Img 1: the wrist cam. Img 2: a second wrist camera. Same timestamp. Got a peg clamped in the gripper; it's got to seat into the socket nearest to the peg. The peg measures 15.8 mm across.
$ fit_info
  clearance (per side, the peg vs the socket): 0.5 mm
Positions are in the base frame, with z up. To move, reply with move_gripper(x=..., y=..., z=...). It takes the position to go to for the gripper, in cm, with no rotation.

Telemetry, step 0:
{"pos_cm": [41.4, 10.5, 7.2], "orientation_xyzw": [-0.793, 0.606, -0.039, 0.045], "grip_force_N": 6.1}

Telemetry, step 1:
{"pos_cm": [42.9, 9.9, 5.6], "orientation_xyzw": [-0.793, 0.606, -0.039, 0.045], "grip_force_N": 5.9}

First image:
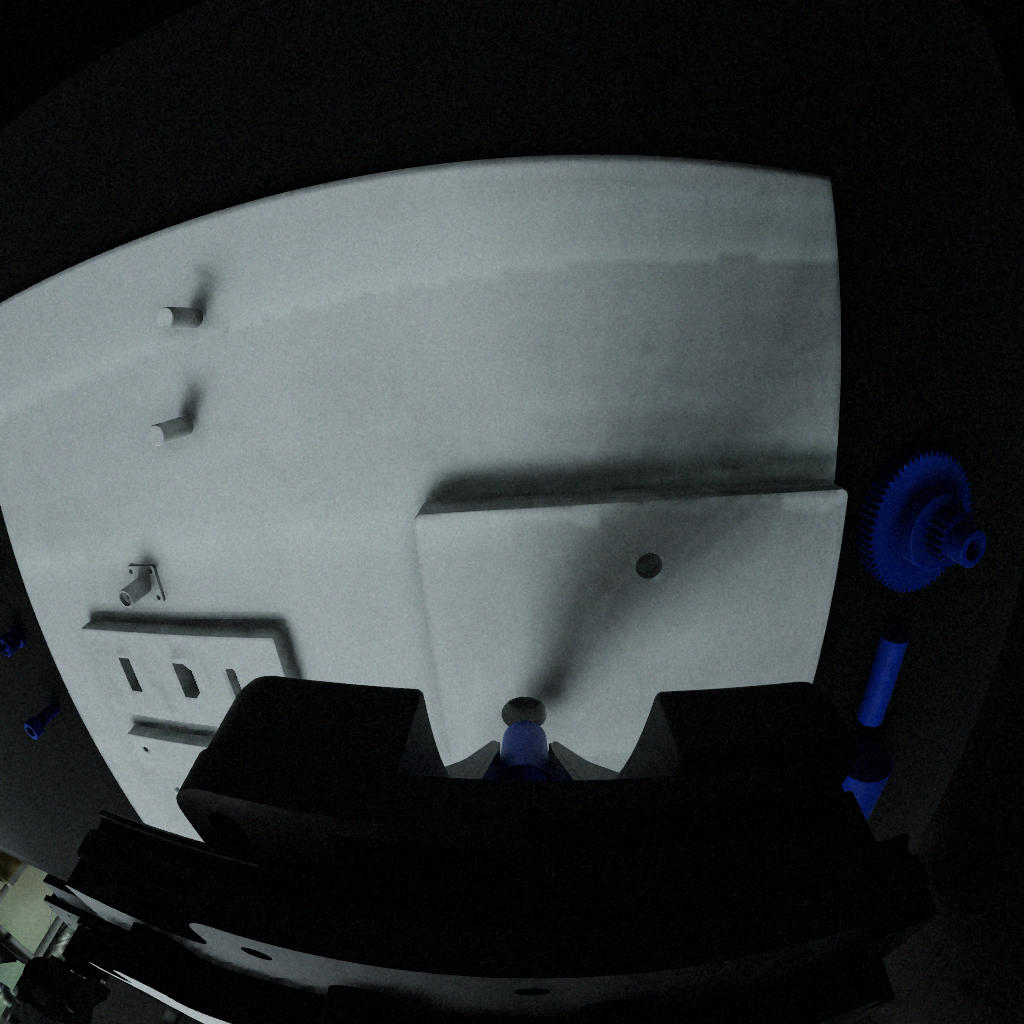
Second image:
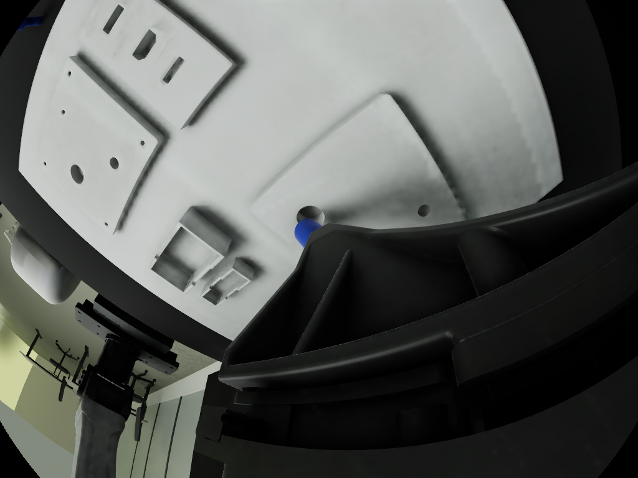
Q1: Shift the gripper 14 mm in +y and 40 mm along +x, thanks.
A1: move_gripper(x=46.9, y=11.3, z=5.6)

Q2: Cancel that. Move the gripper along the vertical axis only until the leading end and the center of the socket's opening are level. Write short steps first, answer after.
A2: Now at [42.9, 9.9, 5.6]
Move by [0.0, 0.0, -1.2]
x: 42.9 + 0.0 = 42.9
y: 9.9 + 0.0 = 9.9
z: 5.6 - 1.2 = 4.4
=> move_gripper(x=42.9, y=9.9, z=4.4)

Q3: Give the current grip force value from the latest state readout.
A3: 5.9 N

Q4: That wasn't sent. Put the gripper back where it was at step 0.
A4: move_gripper(x=41.4, y=10.5, z=7.2)
